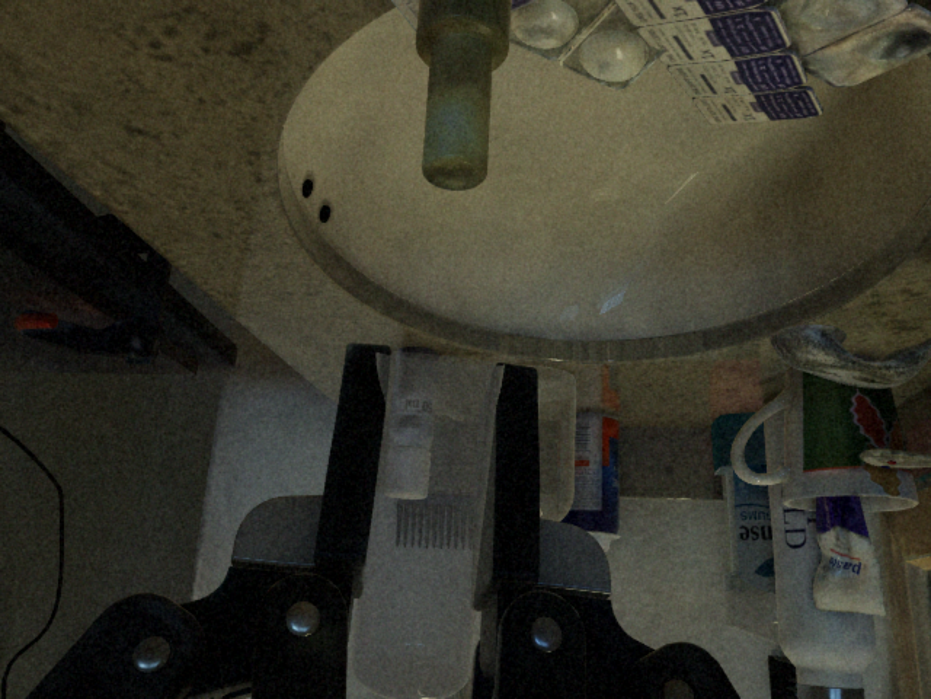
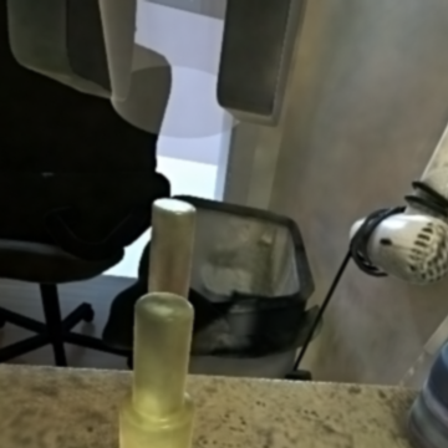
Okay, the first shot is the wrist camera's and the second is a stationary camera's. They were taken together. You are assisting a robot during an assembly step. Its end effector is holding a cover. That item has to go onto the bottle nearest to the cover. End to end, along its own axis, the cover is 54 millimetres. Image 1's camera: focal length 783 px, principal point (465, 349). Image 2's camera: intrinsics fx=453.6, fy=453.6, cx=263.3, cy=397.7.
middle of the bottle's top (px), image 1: (454, 177)
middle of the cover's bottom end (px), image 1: (440, 357)
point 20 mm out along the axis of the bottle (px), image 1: (447, 277)
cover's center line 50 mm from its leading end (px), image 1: (410, 654)
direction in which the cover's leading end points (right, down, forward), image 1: [0.10, -0.99, -0.04]
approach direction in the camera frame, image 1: [0.06, -0.95, 0.32]
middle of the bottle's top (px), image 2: (165, 304)
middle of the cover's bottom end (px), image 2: (179, 100)
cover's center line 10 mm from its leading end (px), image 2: (177, 25)
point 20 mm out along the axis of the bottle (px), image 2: (171, 204)
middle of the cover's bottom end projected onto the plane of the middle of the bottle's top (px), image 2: (167, 298)
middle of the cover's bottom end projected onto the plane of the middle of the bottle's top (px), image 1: (453, 169)

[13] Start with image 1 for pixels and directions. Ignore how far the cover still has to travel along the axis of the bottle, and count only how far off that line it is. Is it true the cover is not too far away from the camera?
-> Yes

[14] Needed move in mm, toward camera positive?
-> -2.7 mm

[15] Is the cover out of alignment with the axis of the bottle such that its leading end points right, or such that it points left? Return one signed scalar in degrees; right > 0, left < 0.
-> +2

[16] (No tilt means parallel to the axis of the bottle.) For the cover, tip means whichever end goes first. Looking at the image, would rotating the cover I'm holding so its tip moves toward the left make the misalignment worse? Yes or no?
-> No

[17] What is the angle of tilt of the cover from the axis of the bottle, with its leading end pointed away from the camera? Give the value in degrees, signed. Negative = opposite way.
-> -21

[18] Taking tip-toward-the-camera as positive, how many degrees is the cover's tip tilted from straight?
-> 21 degrees

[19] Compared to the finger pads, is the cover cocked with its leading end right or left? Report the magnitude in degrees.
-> left, 1 degree

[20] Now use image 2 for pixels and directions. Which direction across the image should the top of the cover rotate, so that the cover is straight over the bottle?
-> Right
